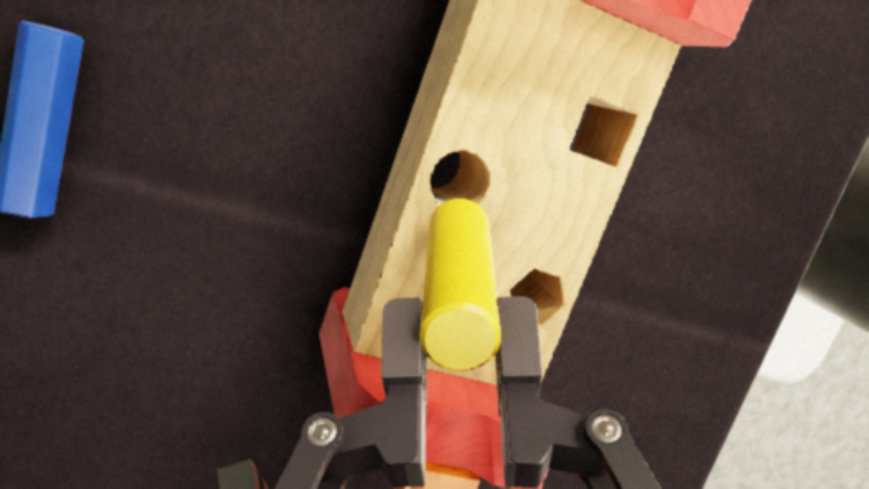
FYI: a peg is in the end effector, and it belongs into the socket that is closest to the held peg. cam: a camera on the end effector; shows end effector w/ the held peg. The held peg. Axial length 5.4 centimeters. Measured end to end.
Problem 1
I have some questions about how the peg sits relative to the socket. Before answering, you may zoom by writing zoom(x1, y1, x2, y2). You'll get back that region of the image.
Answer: zoom(300, 90, 580, 370)
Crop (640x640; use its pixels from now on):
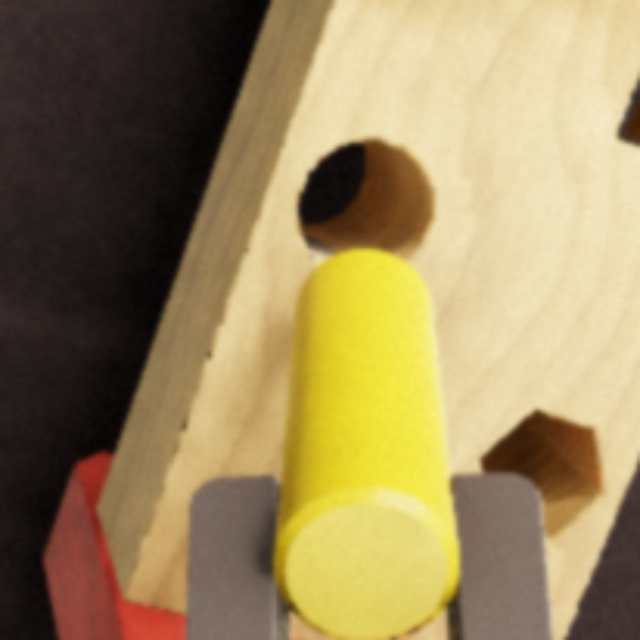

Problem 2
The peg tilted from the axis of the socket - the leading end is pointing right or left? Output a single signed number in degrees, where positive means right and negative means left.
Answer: +15

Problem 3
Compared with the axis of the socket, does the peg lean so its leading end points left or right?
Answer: Right

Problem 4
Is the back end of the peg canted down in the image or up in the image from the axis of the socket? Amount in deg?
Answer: Down, 9°

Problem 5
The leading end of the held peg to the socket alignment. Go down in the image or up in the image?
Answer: Up

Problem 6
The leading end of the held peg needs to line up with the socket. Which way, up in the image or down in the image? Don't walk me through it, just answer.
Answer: Up

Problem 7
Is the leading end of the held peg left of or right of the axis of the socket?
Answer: Left

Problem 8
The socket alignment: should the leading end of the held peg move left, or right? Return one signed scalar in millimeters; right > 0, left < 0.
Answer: +2.0
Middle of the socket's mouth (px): (366, 210)
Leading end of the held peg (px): (364, 309)
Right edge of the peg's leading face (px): (432, 312)
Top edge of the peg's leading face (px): (364, 245)
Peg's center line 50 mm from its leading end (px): (366, 547)
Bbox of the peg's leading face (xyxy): [296, 246, 432, 370]
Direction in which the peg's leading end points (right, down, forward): [0.03, -0.43, 0.90]
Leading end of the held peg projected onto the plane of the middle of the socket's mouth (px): (349, 295)
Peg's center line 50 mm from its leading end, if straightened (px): (519, 460)
